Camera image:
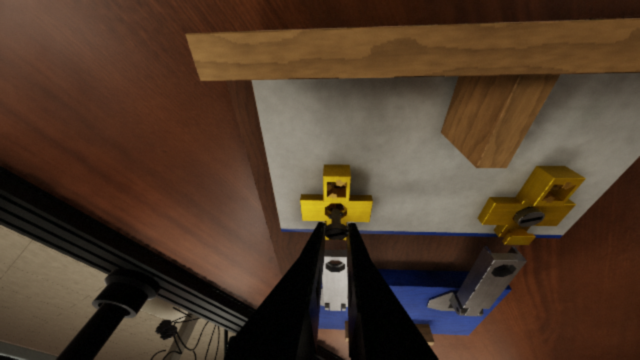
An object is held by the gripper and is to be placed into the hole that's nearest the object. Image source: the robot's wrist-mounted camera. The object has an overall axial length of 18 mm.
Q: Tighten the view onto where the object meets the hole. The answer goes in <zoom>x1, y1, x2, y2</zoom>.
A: <zoom>280, 160, 380, 260</zoom>
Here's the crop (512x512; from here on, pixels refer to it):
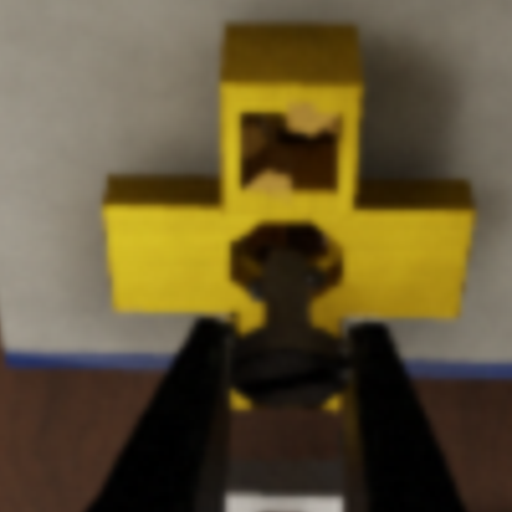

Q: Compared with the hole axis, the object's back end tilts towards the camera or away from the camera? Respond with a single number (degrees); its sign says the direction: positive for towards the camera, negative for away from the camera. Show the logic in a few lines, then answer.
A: If it were straight, the object would be seen about 44° from end-on
It's seen about 56° from end-on
Its back end leans 56 - 44 = 12° away from the camera, so its leading end points towards the camera
Final answer: -12

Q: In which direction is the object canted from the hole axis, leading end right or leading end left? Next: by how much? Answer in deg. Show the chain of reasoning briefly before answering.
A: Leading end at [285, 256]
10 mm back along its center line: [287, 322]
If it were straight, that would be at [286, 311]
The difference has a component of 0.8 px right
At about 7.99 px/mm, that's 0.8 / 7.99 = 0.1 mm
Its back end leans asin(0.1 / 10) = 1° that way, so its leading end points left
Final answer: left, 1°

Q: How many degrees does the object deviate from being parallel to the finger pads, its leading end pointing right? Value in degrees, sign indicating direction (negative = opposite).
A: -3

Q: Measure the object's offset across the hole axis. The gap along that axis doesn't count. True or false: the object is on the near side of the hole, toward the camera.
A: True
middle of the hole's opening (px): [286, 263]
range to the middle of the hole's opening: 14.7 cm
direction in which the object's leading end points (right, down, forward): [0.03, -0.74, 0.67]

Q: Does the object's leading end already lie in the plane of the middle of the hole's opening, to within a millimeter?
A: yes
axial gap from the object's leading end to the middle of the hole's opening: 0.5 mm
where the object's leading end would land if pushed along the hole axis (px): [285, 253]
